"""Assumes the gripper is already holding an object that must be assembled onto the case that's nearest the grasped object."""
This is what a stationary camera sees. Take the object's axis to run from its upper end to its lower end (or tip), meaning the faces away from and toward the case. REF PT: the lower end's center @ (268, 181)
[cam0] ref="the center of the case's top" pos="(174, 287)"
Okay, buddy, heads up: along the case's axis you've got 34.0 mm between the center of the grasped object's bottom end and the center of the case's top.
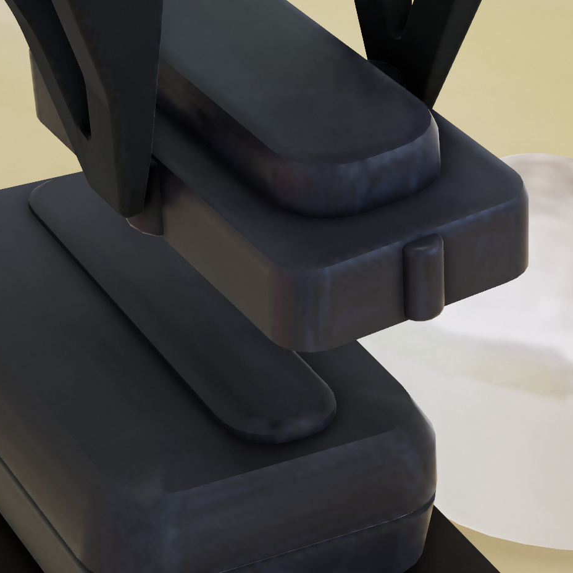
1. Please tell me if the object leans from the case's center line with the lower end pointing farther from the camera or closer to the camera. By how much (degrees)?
farther, 1°
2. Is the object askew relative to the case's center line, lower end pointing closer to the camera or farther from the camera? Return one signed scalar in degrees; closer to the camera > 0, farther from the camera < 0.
-1
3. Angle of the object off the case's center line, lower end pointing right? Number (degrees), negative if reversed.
6
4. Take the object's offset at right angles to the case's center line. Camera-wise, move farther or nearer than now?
Farther
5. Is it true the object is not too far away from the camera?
Yes
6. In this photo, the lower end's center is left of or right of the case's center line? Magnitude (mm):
right, 16.4 mm
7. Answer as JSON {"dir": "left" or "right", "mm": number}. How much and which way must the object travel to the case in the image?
{"dir": "left", "mm": 16.4}
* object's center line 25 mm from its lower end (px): (260, 57)
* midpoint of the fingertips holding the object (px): (262, 154)
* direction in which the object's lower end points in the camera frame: [0.05, 0.83, 0.55]
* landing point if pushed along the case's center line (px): (258, 339)
